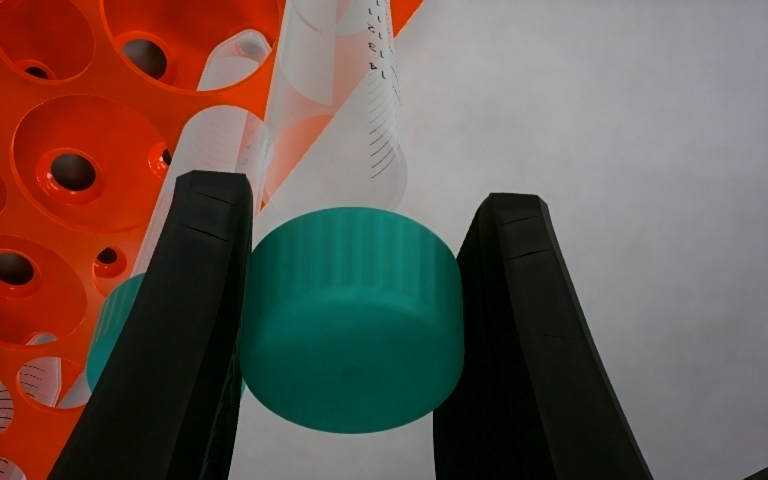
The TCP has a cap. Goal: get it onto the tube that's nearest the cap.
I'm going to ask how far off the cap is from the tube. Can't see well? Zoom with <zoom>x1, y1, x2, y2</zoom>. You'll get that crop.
<zoom>100, 30, 550, 480</zoom>
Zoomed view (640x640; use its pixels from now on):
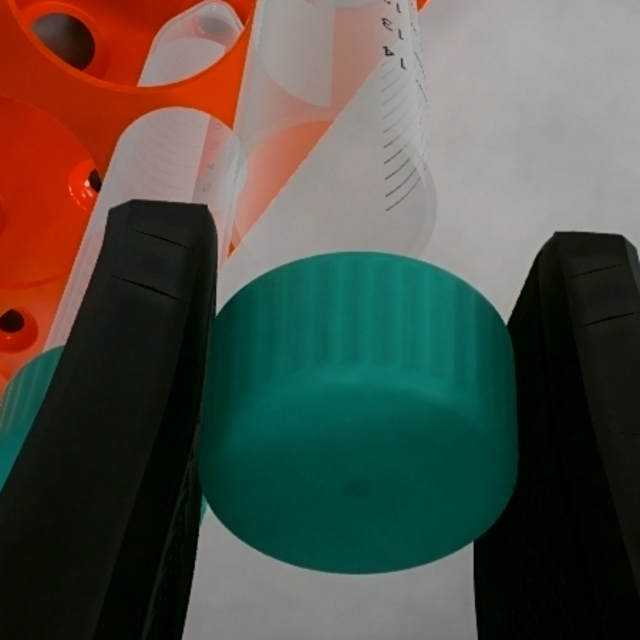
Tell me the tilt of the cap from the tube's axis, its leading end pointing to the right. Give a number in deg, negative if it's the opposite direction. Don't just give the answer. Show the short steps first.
Leading end at [359, 365]
10 mm back along its center line: [358, 479]
If it were straight, that would be at [359, 463]
The difference has a component of 1.1 px to the left
At about 15.97 px/mm, that's 1.1 / 15.97 = 0.1 mm
Its tail end leans asin(0.1 / 10) = 1° that way, so its leading end points to the right
Answer: 1
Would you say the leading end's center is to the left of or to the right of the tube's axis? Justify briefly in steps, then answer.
Leading end at [359, 365], tube at [329, 208]
Gap along the axis ≈ 16.4 mm
Pushed straight on, it lands at [358, 240]
Its miss has a component of 29.2 px to the right
Scale that way ≈ 12.74 px/mm
Offset = 29.2 / 12.74 = 2.3 mm
Answer: right
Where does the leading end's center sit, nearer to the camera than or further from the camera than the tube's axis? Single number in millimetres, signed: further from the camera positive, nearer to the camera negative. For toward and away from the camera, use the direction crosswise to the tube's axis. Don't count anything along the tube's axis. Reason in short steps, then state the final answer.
Leading end at [359, 365], tube at [329, 208]
Gap along the axis ≈ 16.4 mm
Pushed straight on, it lands at [358, 240]
Its miss has a component of 31.5 px further from the camera
Scale that way ≈ 10.92 px/mm
Offset = 31.5 / 10.92 = 2.9 mm
Answer: 2.9
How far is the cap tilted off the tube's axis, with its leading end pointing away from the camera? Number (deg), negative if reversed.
-8
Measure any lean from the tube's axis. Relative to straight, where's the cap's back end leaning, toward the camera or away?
It's leaning away from the camera.
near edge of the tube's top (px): [330, 109]
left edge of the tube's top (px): [220, 206]
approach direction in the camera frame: [-0.03, -0.56, 0.82]
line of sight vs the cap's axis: 46°
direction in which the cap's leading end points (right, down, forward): [-0.02, -0.68, 0.73]
